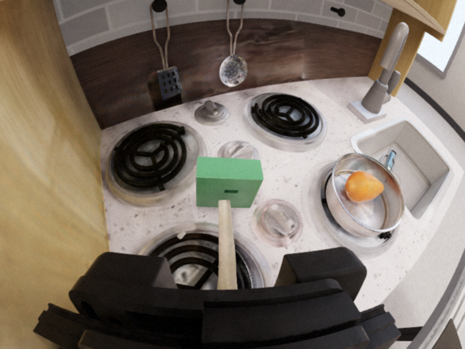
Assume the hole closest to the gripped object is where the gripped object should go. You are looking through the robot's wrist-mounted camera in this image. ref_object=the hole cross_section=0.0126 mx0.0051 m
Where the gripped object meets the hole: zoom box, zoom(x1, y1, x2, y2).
zoom(190, 180, 290, 280)
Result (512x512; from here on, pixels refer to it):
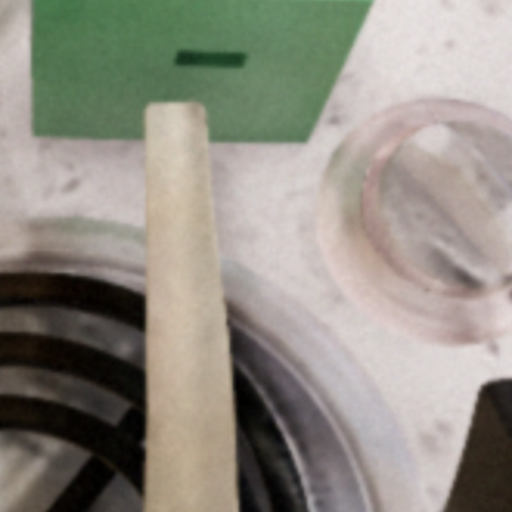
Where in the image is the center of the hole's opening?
(210, 59)
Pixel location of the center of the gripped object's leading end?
(175, 106)
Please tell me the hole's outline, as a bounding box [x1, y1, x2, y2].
[173, 50, 248, 67]
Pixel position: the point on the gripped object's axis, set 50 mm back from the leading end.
(181, 391)
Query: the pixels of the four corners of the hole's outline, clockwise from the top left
(177, 50), (248, 52), (243, 67), (173, 65)
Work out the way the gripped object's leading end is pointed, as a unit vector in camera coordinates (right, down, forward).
[-0.04, -0.80, 0.60]
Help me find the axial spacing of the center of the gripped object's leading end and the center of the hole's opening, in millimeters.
9.8 mm
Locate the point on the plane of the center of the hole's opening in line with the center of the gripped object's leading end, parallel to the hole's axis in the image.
(173, 58)
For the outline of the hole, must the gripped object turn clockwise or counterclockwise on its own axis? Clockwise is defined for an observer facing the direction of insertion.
clockwise
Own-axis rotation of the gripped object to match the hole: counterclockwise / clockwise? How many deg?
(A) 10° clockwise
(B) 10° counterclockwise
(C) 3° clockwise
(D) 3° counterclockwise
A
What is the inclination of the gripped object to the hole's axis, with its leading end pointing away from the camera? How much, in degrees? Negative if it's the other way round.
1
